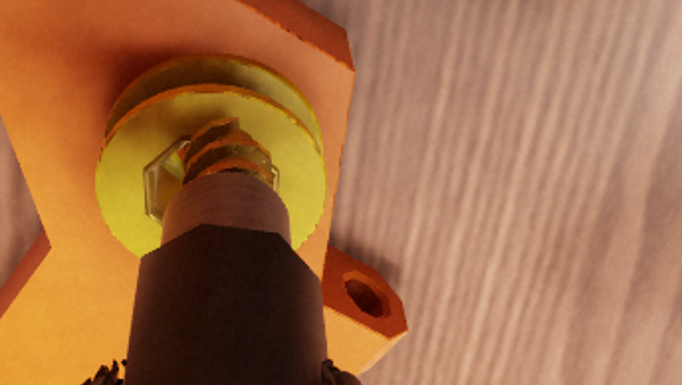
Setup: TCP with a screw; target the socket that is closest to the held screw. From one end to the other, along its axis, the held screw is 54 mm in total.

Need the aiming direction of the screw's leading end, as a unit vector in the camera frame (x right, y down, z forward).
[-0.01, -0.52, 0.85]
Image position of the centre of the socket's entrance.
[210, 193]
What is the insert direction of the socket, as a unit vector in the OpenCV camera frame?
[-0.01, -0.48, 0.88]
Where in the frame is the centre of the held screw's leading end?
[228, 148]
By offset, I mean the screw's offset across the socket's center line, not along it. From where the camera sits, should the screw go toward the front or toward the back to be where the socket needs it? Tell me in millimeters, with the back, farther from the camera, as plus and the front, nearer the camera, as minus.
+8.4 mm
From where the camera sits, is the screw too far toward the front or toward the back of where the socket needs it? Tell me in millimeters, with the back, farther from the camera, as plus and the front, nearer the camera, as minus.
-8.4 mm
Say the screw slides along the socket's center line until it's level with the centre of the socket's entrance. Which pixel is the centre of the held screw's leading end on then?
[228, 145]
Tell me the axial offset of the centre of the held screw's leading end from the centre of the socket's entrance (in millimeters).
0.7 mm
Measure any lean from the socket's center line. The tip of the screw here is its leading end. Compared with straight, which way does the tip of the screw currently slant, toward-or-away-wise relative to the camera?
Toward the camera
